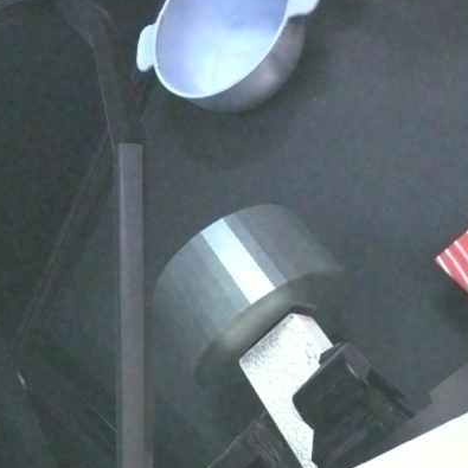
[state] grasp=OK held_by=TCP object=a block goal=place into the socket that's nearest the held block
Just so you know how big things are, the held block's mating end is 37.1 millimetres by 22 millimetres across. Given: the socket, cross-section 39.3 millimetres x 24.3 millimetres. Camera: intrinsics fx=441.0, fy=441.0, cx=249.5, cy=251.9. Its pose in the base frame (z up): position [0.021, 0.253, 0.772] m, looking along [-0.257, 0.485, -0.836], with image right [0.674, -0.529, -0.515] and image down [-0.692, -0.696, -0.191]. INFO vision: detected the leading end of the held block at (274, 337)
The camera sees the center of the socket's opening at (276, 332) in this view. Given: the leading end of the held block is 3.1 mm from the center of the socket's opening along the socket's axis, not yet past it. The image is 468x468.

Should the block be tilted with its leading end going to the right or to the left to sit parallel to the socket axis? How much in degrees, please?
Left, 0.8°

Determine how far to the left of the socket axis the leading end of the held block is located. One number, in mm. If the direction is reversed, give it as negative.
2.2

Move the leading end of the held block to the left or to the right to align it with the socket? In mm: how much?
Right, 2.2 mm

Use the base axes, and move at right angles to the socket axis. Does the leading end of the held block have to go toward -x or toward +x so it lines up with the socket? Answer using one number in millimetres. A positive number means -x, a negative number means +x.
0.1

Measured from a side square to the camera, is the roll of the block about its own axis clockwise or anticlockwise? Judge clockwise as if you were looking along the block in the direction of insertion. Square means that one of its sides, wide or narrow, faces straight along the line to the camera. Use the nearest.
Anticlockwise

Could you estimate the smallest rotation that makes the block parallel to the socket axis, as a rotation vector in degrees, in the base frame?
[0, 0, 1]

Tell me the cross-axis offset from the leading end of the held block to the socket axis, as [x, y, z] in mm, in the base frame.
[-0.1, 0.0, -6.3]

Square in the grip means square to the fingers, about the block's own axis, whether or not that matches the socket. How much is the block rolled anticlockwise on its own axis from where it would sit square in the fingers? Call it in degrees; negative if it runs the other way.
-3.6

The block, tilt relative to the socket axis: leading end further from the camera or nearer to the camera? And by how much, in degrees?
0.0°

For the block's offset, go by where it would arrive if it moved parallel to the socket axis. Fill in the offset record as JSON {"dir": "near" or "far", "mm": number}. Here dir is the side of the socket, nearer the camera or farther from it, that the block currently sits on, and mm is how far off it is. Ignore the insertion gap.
{"dir": "near", "mm": 5.9}

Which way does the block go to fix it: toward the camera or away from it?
Away from the camera, 5.9 mm.

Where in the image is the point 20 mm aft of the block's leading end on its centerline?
(297, 371)

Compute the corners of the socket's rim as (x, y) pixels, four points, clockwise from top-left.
(237, 358), (293, 304), (314, 309), (261, 357)

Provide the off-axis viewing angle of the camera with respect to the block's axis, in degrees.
71.6°

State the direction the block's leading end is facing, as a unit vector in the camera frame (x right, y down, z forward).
[-0.52, -0.70, 0.49]

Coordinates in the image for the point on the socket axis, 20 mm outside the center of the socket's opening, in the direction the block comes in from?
(300, 365)

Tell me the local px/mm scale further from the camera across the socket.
0.7

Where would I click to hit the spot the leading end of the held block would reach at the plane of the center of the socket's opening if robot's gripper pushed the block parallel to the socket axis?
(270, 332)

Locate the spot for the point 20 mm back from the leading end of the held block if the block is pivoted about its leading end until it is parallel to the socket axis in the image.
(298, 371)
